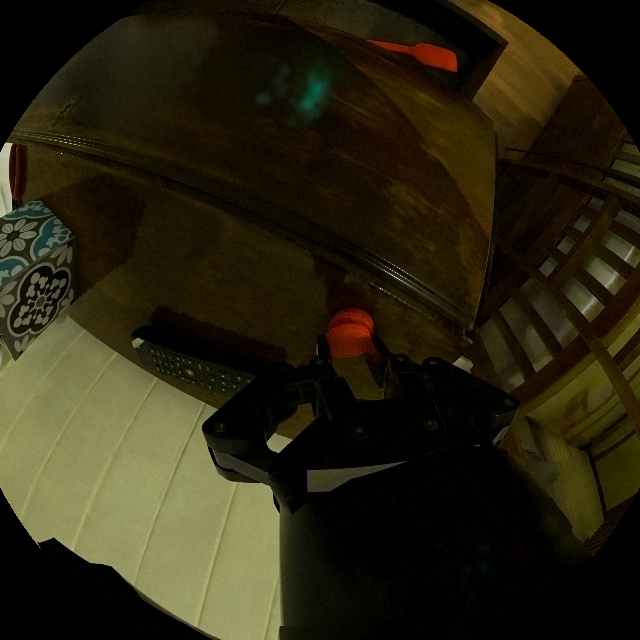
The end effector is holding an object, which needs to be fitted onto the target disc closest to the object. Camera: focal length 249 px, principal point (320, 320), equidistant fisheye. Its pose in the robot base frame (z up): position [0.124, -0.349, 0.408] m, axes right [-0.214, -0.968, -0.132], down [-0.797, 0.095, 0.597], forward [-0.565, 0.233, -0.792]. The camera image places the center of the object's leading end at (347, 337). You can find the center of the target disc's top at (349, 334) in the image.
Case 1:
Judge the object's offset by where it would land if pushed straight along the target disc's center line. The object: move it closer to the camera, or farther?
Farther
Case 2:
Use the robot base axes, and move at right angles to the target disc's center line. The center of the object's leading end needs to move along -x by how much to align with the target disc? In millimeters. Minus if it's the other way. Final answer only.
4.0
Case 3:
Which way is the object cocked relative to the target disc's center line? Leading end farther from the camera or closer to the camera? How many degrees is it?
14 degrees closer
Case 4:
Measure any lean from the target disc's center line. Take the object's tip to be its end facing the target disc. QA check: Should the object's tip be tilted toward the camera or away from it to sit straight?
The tip should be tilted 14° away from the camera.
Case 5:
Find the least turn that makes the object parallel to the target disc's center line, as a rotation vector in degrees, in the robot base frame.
[-7, 15, 0]
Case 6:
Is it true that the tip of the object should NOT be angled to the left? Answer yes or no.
yes
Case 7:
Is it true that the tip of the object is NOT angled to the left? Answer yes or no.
no
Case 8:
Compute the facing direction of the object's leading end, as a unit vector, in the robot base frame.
[0.26, 0.12, -0.96]
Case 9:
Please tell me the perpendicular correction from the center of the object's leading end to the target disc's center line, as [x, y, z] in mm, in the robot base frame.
[-4.0, -0.7, 0.0]
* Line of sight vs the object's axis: 55 degrees
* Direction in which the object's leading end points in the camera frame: [-0.04, -0.77, 0.64]
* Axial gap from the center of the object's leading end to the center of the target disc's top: 7.4 mm
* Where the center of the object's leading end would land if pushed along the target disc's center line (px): (347, 330)
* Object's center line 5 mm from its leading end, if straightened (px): (347, 342)
